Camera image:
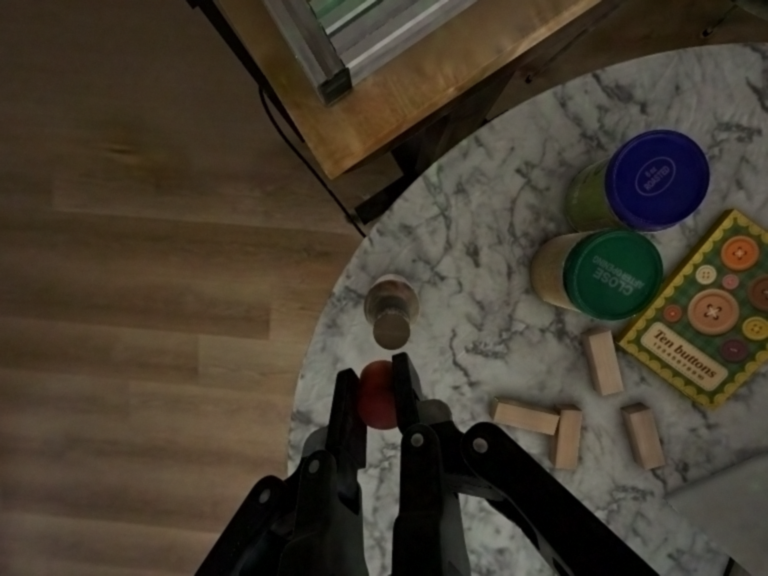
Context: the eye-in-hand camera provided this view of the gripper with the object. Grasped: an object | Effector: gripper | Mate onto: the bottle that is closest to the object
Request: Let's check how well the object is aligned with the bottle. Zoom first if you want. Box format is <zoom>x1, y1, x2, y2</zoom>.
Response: <zoom>290, 290, 460, 460</zoom>
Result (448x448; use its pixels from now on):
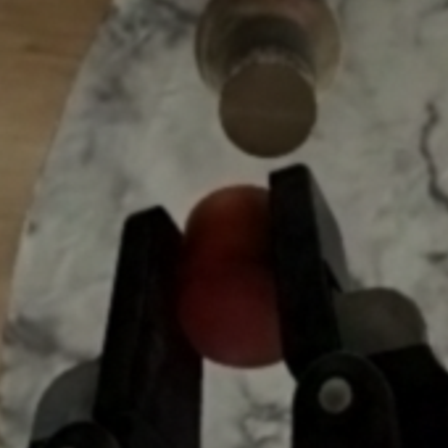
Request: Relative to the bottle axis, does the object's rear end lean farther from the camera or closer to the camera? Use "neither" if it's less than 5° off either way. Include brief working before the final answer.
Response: Leading end at x=247, y=238
10 mm back along its center line: x=243, y=276
If it were straight, that would be at x=245, y=263
The difference has a component of 14.2 px farther from the camera
At about 5.3 px/mm, that's 14.2 / 5.3 = 2.7 mm
Its rear end leans asin(2.7 / 10) = 16° that way, so its leading end points closer to the camera
Answer: Farther
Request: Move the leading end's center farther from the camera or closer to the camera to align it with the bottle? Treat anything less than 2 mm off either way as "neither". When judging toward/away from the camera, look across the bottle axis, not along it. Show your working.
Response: Leading end at x=247, y=238, bottle at x=267, y=110
Gap along the axis ≈ 17.8 mm
Pushed straight on, it lands at x=249, y=202
Its miss has a component of 92.5 px farther from the camera
Scale that way ≈ 4.48 px/mm
Offset = 92.5 / 4.48 = 20.6 mm
Answer: Closer
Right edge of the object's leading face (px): x=312, y=242
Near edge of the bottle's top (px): x=269, y=61
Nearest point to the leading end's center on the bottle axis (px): x=267, y=135
